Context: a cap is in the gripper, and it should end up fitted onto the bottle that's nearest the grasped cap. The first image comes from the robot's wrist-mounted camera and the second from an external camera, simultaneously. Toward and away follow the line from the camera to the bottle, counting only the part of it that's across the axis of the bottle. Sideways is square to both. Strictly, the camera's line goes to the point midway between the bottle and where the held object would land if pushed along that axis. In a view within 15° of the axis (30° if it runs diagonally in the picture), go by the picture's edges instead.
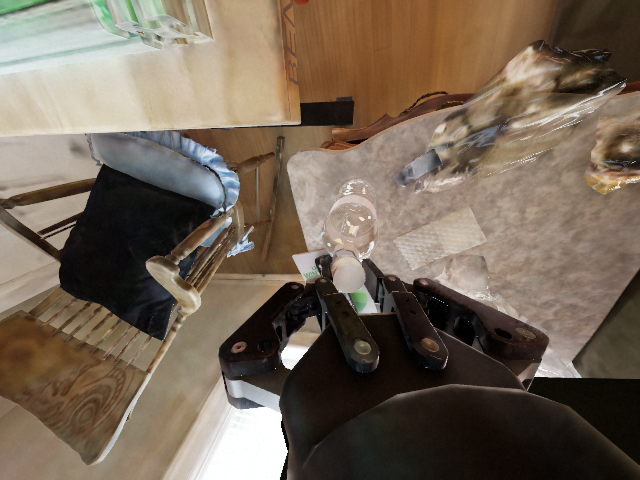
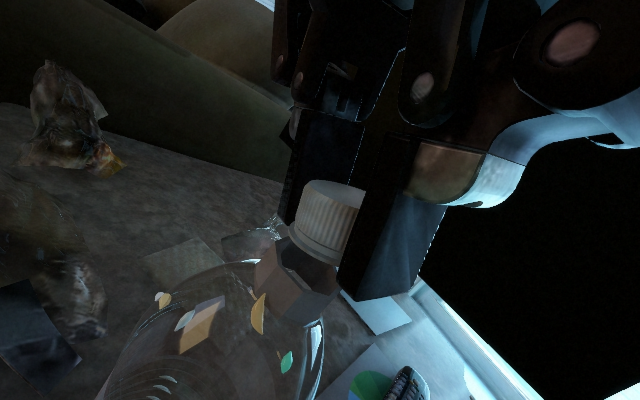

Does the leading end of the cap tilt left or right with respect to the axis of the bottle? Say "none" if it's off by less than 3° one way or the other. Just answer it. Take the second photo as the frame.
right

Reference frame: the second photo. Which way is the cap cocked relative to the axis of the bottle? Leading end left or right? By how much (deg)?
20.4° right
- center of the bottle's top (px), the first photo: [344, 259]
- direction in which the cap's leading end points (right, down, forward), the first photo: [-0.04, -0.30, 0.95]

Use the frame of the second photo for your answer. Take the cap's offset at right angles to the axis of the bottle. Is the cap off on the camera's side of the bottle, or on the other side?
the other side
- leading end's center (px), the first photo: [345, 270]
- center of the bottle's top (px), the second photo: [309, 264]

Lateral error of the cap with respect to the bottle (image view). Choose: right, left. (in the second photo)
Right
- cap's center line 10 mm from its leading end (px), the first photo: [347, 275]
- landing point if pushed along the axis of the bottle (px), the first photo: [346, 264]
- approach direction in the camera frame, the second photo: [-0.58, 0.75, 0.32]
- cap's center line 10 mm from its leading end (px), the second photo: [347, 213]
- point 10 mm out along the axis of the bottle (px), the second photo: [330, 240]
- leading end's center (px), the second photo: [337, 243]
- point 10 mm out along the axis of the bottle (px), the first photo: [343, 266]
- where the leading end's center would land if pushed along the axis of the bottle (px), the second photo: [321, 261]

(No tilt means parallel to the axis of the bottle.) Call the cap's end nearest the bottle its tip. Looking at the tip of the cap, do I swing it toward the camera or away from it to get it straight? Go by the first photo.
Toward

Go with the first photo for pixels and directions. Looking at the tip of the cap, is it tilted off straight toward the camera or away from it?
Away
